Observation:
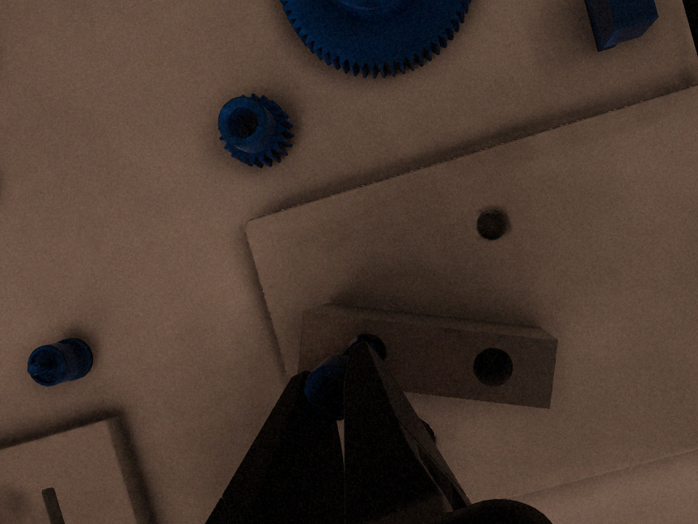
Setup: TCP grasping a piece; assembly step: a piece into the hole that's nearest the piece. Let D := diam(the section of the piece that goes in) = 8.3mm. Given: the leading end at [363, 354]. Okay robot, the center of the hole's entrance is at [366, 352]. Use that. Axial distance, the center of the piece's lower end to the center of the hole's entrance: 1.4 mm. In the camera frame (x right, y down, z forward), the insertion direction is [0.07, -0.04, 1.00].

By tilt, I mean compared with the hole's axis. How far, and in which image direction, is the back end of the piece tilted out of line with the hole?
7° to the left
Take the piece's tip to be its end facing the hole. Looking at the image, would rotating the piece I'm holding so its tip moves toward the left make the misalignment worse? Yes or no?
No
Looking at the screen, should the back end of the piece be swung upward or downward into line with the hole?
upward
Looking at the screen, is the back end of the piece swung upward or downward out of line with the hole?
downward
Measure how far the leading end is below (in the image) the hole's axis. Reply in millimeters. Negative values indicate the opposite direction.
0.3
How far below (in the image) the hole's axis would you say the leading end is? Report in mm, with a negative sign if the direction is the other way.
0.3
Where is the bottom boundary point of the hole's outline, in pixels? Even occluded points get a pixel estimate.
[366, 372]
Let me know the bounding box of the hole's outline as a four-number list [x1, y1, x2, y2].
[347, 333, 386, 371]
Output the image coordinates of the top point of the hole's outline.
[366, 333]
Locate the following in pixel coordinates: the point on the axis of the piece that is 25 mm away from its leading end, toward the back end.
[335, 388]
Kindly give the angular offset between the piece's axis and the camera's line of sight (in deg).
23°
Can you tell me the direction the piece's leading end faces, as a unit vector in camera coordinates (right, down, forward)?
[0.19, -0.19, 0.96]
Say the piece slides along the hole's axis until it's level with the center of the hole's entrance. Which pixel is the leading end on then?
[364, 353]
